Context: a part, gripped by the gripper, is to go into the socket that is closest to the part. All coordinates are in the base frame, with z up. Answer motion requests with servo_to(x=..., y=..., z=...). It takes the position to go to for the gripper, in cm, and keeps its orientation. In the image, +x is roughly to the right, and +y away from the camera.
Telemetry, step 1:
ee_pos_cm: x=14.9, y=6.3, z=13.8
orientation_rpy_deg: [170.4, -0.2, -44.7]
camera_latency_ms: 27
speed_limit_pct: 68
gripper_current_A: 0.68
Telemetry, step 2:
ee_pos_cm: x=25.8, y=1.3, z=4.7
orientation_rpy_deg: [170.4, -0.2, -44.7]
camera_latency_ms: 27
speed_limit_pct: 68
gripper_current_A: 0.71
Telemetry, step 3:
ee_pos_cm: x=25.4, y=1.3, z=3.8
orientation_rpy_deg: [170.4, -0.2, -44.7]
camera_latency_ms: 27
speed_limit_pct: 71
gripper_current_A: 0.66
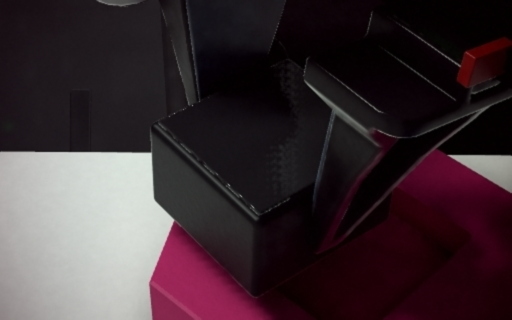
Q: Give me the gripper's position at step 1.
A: x=14.9, y=6.3, z=13.8

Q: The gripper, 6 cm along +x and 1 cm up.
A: servo_to(x=31.4, y=1.3, z=4.8)

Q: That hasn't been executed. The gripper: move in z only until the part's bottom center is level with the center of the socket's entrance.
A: servo_to(x=25.4, y=1.3, z=3.0)

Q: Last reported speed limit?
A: 71%
